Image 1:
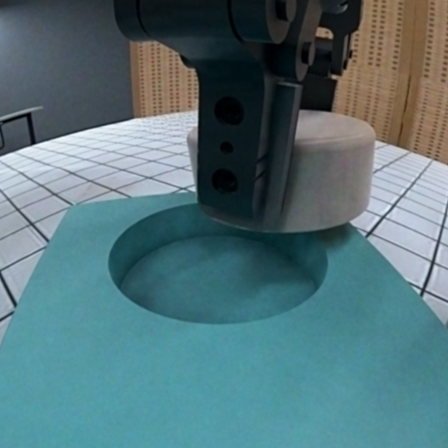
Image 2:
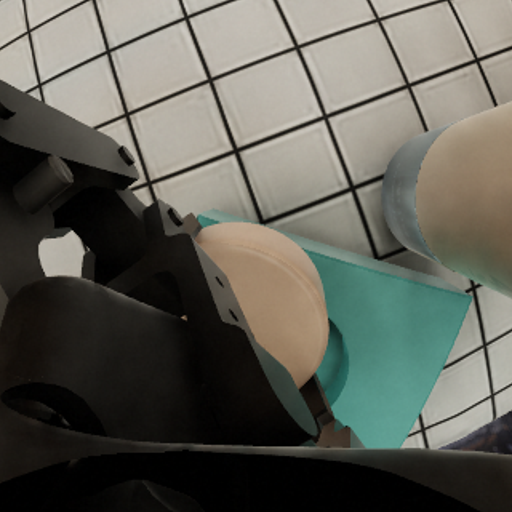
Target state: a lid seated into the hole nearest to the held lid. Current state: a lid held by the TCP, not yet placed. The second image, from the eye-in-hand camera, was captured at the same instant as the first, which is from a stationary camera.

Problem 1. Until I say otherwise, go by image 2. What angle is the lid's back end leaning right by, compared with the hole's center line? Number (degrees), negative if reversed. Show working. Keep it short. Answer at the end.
Leading end at (239, 302)
10 mm back along its center line: (235, 314)
If it were straight, that would be at (236, 311)
The difference has a component of 0.9 px left
At about 2.84 px/mm, that's 0.9 / 2.84 = 0.3 mm
Its back end leans asin(0.3 / 10) = 2° that way, so its leading end points right
Answer: -2

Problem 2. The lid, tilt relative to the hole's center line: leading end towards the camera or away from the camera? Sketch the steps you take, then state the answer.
If it were straight, the lid would be seen about 18° from end-on
It's seen about 26° from end-on
Its back end leans 26 - 18 = 8° away from the camera, so its leading end points towards the camera
Answer: Towards

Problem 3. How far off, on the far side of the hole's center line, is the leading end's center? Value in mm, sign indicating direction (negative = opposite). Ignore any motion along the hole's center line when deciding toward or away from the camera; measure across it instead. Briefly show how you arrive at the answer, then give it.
Image 2: leading end at (239, 302), hole at (268, 370)
Image 1: leading end at (283, 190), hole at (218, 244)
Let g be the gap along the axis, d the offset away from image 2's camera, and s the offset to the right in image 2
s ≈ -15.6 mm
In image 2 it looks -25.2 mm out along the axis: 0.46 g + 0.88 d + 0.09 s = -25.2
In image 1 it looks 20.7 mm out along the axis: 0.86 g - 0.18 d - 0.48 s = 20.7
Solving: g = 8.7 mm, d = -31.6 mm
Answer: -31.6

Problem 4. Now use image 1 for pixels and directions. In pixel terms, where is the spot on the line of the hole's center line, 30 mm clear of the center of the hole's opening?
(218, 147)

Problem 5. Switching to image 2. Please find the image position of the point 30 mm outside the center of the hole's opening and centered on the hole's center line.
(266, 407)

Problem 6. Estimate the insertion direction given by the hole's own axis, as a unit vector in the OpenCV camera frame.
[0.11, 0.06, 0.99]

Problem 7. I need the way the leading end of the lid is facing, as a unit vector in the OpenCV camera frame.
[0.15, -0.08, 0.99]

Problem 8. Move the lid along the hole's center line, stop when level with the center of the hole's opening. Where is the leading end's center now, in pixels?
(241, 296)

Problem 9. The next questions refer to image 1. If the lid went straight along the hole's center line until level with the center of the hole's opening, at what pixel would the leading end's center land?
(281, 211)

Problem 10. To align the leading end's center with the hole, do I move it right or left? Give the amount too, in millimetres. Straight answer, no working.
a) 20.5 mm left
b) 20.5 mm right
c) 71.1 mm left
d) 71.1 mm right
a

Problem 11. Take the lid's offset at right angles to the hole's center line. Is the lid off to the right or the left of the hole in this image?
The right
